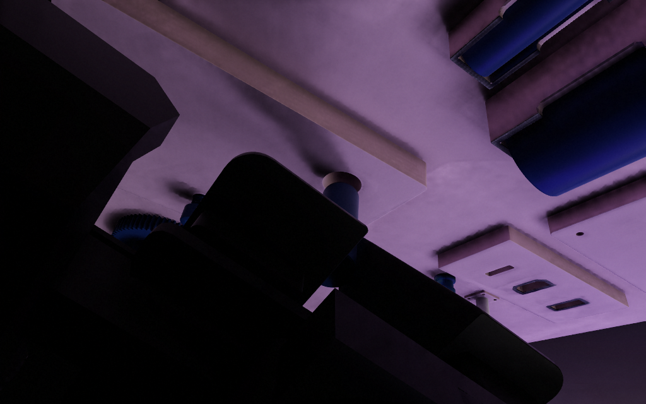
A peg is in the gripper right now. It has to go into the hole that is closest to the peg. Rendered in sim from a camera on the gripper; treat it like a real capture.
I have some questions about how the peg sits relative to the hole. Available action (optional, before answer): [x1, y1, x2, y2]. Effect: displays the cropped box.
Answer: [290, 130, 390, 230]
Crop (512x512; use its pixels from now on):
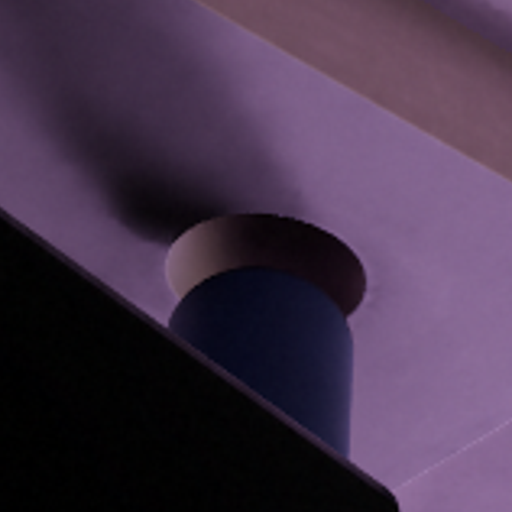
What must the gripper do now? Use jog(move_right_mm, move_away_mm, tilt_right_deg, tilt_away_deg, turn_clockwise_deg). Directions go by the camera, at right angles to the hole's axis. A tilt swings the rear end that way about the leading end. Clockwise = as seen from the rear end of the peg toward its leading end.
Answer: jog(-0.2, 1.9, 0, 26, 0)
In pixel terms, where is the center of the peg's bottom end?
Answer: [259, 348]
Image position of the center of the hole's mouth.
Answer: [265, 278]
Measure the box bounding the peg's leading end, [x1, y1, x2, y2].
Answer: [165, 263, 353, 430]
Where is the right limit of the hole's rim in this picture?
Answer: [364, 290]
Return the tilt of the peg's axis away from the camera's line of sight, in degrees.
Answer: 28°
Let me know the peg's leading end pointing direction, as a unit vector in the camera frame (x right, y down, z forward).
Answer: [0.10, -0.48, 0.87]
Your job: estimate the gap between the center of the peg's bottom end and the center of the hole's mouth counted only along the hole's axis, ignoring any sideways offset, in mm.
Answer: 8.8 mm
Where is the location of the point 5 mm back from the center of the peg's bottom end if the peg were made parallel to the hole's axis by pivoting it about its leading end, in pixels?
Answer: [252, 397]
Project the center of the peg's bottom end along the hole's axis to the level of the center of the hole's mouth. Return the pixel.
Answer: [269, 265]
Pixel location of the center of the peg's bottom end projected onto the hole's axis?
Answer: [254, 360]
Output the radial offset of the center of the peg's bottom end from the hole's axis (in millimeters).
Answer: 1.9 mm
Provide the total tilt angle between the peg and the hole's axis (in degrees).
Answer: 26°
